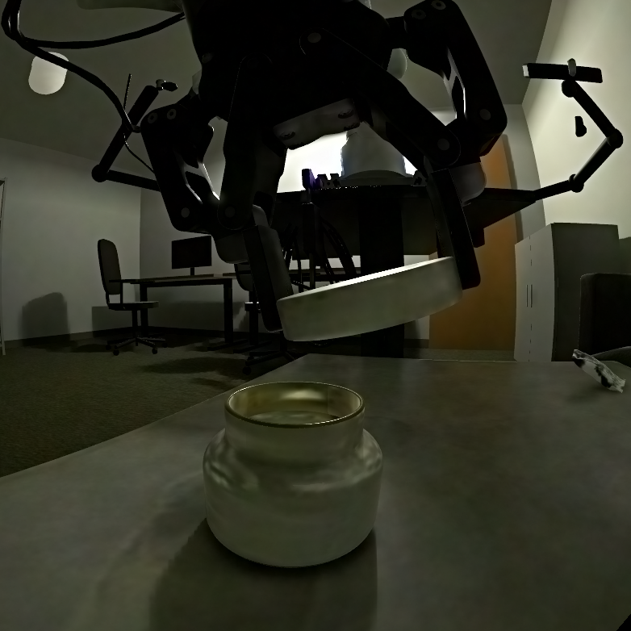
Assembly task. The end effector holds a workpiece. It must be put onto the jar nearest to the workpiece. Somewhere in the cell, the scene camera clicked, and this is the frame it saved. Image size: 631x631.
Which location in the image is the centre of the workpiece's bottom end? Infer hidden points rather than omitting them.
[373, 314]

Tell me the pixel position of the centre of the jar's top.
[294, 399]

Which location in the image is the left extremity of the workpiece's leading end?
[285, 335]

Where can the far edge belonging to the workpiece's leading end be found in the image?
[364, 306]

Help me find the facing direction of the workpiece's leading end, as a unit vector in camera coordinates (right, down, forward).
[0.25, 0.97, 0.02]

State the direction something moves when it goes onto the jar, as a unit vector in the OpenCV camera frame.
[0.02, 1.00, 0.04]

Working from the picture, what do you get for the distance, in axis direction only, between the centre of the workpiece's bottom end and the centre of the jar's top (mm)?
36.9 mm

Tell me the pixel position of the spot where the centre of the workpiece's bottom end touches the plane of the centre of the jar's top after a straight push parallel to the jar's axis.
[369, 416]

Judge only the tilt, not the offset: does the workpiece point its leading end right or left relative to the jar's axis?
right

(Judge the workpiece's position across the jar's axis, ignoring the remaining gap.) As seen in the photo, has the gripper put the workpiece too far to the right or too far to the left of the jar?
It has put it too far to the right.

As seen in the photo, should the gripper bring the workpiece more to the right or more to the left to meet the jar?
It should bring it more to the left.

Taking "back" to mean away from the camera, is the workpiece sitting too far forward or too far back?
too far forward

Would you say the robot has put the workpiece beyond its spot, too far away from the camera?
No
